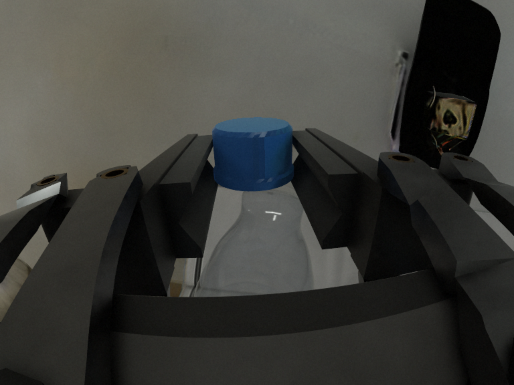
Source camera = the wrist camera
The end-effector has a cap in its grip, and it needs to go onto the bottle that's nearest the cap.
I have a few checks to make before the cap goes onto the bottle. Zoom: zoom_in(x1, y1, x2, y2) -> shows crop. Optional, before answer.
zoom_in(180, 90, 370, 280)
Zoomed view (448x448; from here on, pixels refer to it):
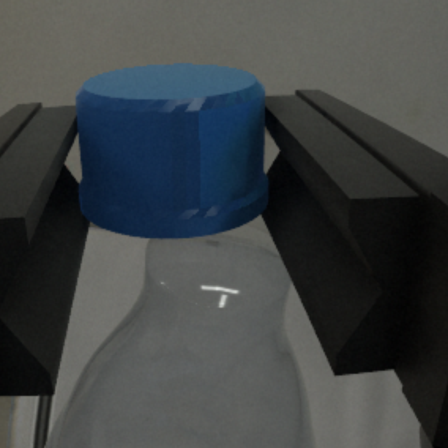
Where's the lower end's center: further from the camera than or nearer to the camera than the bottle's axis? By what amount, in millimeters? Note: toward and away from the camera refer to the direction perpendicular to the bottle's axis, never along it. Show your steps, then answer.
Lower end at [174, 197], bottle at [220, 258]
Gap along the axis ≈ 7.5 mm
Pushed straight on, it lands at [170, 233]
Its miss has a component of 18.6 px further from the camera
Scale that way ≈ 3.15 px/mm
Offset = 18.6 / 3.15 = 5.9 mm
Answer: 5.9 mm further
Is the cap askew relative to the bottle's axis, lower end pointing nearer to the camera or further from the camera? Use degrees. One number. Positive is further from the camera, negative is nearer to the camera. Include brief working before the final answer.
If it were straight, the cap would be seen about 61° from end-on
It's seen about 67° from end-on
Its rear end leans 67 - 61 = 6° further from the camera, so its lower end points nearer to the camera
Answer: -6
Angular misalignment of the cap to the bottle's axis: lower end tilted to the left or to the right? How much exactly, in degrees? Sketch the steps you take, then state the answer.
Lower end at [174, 197]
20 mm back along its center line: [169, 84]
If it were straight, that would be at [185, 88]
The difference has a component of 17.3 px to the left
At about 6.21 px/mm, that's 17.3 / 6.21 = 2.8 mm
Its rear end leans asin(2.8 / 20) = 8° that way, so its lower end points to the right
Answer: 8 degrees right
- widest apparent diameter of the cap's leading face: 188 px
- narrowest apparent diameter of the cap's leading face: 74 px
